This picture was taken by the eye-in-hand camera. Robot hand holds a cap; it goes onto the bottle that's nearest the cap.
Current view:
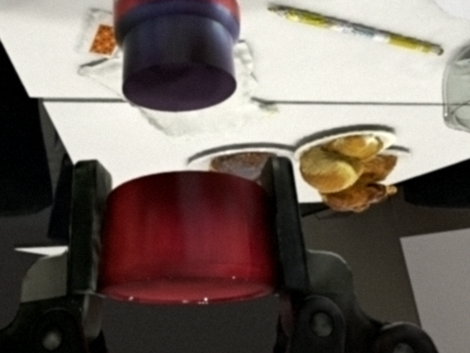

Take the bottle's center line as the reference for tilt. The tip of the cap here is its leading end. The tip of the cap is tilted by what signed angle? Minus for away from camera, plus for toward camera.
-10°

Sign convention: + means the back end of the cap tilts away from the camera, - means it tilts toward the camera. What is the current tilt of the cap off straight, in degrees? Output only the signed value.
-10

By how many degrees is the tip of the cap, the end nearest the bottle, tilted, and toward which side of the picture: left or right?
3° to the right
